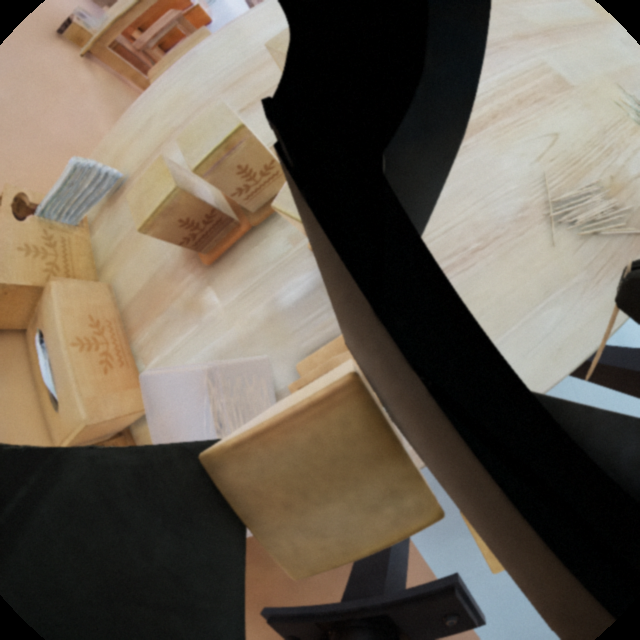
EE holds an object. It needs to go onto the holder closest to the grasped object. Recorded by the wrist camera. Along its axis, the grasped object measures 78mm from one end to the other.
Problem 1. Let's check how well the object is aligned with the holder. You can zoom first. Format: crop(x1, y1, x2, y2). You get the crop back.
crop(160, 250, 490, 580)
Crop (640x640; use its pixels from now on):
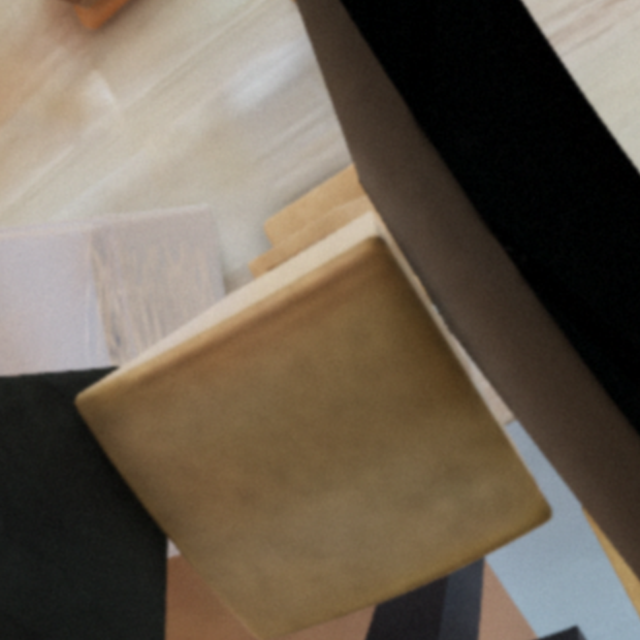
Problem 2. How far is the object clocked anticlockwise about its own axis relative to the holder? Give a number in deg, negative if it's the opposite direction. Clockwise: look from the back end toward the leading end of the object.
-0.1
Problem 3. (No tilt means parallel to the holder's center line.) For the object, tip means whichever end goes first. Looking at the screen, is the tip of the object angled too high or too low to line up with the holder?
Too low
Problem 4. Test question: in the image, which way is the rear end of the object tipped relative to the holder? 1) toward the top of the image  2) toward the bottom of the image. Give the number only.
1
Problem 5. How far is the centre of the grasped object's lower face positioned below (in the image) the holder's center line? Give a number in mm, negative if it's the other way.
7.3
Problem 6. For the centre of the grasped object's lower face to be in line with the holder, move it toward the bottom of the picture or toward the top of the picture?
Up
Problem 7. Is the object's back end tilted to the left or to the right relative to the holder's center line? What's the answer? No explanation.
Right
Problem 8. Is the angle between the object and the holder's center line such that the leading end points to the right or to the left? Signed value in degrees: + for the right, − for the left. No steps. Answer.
-11.0
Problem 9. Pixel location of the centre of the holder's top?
(320, 285)
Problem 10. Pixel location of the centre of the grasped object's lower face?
(343, 327)
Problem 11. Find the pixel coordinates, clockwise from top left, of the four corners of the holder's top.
(244, 263), (338, 205), (402, 307), (302, 359)
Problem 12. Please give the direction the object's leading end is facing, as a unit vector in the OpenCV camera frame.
[0.10, 0.10, 0.99]
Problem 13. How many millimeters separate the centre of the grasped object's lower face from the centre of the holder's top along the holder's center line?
11.1 mm
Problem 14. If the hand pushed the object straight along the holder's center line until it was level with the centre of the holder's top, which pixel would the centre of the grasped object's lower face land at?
(353, 314)
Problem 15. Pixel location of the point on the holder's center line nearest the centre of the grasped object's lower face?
(308, 296)
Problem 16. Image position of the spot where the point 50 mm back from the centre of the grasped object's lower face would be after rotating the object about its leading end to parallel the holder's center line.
(271, 416)
